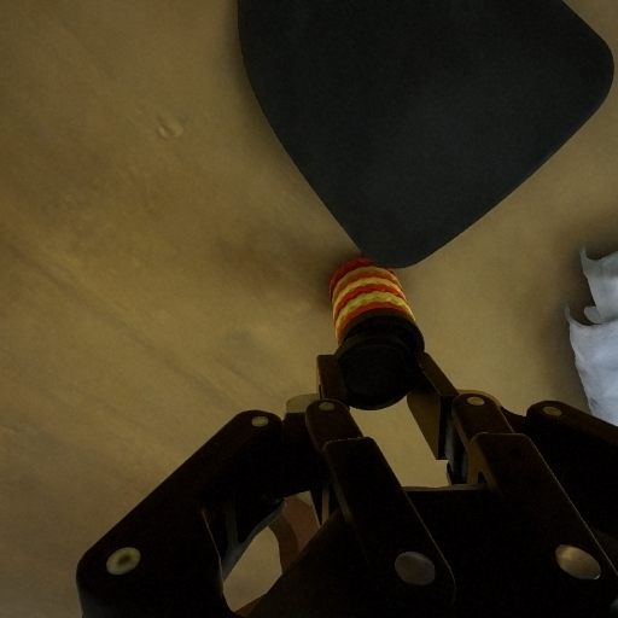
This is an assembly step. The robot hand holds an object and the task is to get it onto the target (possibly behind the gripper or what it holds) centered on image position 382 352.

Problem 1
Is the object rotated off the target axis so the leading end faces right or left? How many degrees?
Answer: 2.1° left

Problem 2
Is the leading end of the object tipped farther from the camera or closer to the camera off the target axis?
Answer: Farther

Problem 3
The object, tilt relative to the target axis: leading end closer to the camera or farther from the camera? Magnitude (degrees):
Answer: 3.4° farther

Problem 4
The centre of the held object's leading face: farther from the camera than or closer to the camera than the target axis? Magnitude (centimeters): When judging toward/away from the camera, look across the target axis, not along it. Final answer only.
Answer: 0.33 cm farther

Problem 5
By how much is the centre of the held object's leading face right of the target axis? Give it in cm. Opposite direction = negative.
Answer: -0.56

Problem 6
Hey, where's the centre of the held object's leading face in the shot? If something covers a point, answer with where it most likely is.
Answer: [371, 366]

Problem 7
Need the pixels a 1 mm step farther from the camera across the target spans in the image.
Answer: 2.2

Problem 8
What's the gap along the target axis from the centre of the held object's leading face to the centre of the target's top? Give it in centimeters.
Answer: 0.22 cm

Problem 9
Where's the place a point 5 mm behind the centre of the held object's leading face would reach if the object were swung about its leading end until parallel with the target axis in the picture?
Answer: [373, 375]
